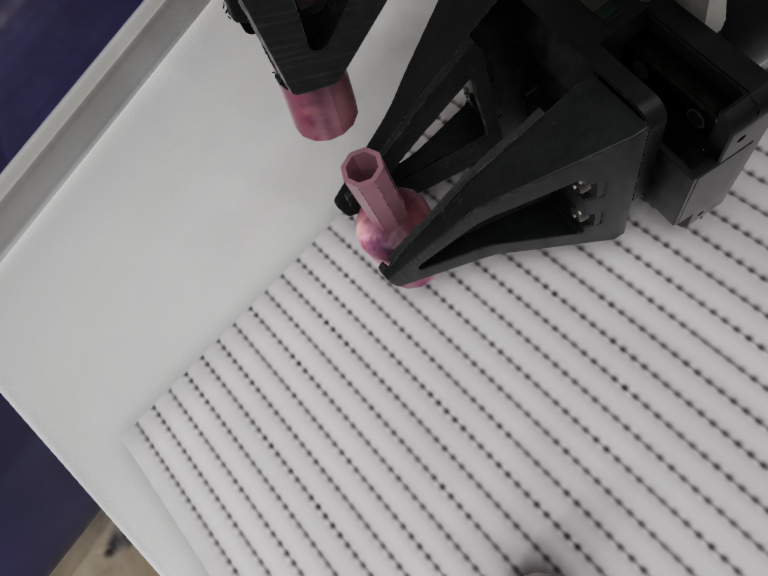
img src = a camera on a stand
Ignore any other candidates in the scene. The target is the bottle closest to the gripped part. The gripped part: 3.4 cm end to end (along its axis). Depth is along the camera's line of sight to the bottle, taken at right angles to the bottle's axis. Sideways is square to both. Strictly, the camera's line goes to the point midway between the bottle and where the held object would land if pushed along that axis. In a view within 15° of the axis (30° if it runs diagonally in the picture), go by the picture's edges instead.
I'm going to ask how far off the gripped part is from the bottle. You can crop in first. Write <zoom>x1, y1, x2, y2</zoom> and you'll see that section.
<zoom>250, 70, 410, 230</zoom>
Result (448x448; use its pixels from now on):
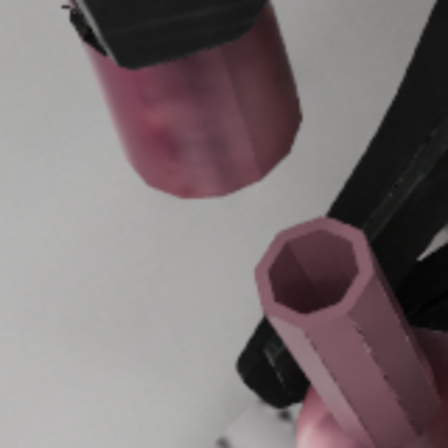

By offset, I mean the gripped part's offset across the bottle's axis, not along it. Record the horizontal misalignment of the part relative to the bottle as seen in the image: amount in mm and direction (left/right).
1.3 mm left

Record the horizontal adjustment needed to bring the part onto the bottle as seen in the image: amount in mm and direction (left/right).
1.3 mm right

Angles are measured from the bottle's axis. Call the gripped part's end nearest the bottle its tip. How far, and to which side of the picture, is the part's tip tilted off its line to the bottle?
9° to the left

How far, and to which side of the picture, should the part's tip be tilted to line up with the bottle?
9° to the right

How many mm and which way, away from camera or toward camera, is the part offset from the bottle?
7.2 mm away from the camera.

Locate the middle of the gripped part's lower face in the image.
(214, 133)

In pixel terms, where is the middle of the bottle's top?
(313, 270)

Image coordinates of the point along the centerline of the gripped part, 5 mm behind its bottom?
(201, 93)

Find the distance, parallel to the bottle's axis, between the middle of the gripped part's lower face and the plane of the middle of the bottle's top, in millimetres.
15.4 mm

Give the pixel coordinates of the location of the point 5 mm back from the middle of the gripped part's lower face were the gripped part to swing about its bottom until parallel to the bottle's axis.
(194, 98)

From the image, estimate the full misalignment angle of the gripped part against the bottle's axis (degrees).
9°
